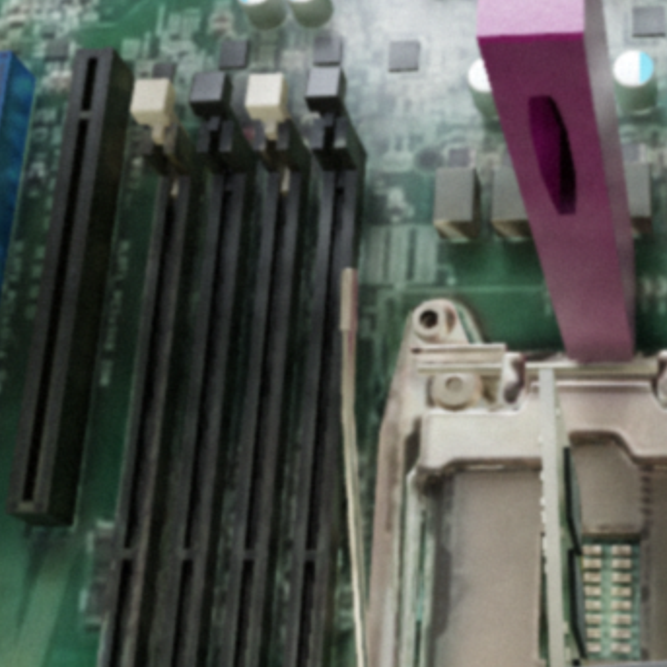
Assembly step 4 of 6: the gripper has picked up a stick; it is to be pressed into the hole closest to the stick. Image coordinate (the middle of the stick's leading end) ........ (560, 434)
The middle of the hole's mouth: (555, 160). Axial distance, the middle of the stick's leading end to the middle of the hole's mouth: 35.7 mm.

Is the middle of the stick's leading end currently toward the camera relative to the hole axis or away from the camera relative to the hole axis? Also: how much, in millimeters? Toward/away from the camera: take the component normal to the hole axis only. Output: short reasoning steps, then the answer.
Leading end at (560, 434), hole at (555, 160)
Gap along the axis ≈ 35.7 mm
Pushed straight in, it lands at (566, 138)
Its miss has a component of 22.2 px toward the camera
Scale that way ≈ 3.73 px/mm
Offset = 22.2 / 3.73 = 6.0 mm
Final answer: toward, 6.0 mm
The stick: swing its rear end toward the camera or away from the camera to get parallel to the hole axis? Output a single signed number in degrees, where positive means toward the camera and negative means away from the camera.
-9
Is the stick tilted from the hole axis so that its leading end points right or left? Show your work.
Leading end at (560, 434)
20 mm back along its center line: (568, 614)
If it were straight, that would be at (557, 621)
The difference has a component of 10.9 px right
At about 9.77 px/mm, that's 10.9 / 9.77 = 1.1 mm
Its rear end leans asin(1.1 / 20) = 3° that way, so its leading end points left
Final answer: left
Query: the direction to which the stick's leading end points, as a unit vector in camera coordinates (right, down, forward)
[-0.01, -0.86, 0.51]
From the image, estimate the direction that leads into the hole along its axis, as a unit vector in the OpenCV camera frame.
[0.04, -0.93, 0.36]
